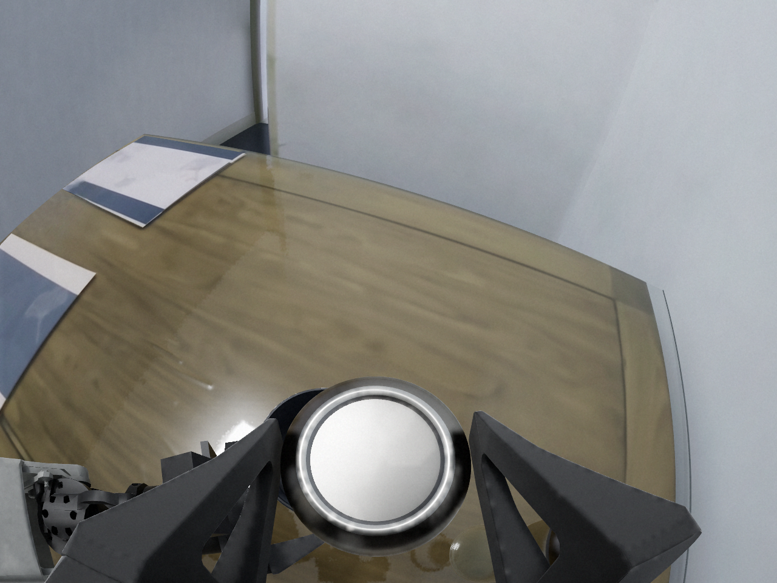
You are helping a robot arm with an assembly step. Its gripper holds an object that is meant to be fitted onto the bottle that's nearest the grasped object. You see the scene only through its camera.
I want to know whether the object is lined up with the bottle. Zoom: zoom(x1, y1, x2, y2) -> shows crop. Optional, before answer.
zoom(130, 153, 560, 583)
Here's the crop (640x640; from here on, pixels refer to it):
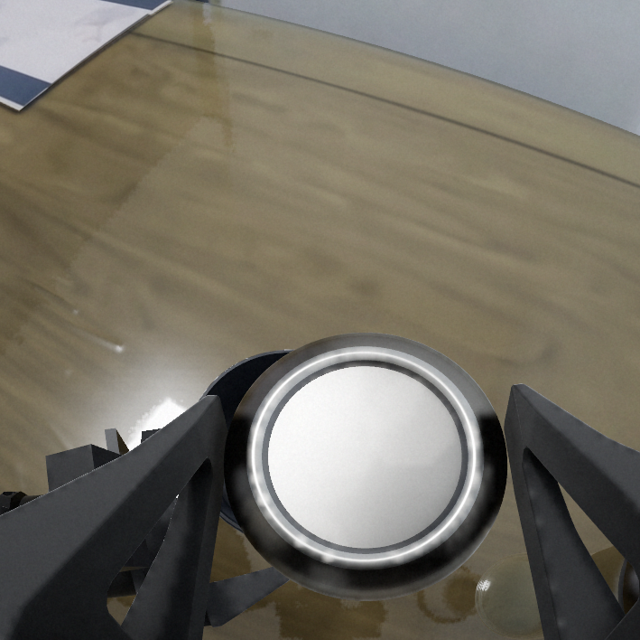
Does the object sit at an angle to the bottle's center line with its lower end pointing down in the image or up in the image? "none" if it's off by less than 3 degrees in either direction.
none
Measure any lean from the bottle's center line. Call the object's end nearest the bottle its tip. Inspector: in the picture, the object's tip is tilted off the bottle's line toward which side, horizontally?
Right
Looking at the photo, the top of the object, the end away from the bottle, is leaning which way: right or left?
left
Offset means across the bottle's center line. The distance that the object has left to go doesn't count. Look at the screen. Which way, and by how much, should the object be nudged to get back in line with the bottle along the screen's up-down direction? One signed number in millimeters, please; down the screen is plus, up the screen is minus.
-11 mm
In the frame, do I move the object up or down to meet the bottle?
up
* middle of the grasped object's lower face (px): (365, 464)
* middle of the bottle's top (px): (289, 441)
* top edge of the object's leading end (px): (367, 341)
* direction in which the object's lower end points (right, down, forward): [-0.02, 0.65, 0.76]
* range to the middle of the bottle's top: 14.9 cm
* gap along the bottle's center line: 25 mm
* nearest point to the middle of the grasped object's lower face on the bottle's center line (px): (284, 414)
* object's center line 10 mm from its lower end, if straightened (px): (369, 454)
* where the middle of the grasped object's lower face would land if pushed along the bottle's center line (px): (358, 484)
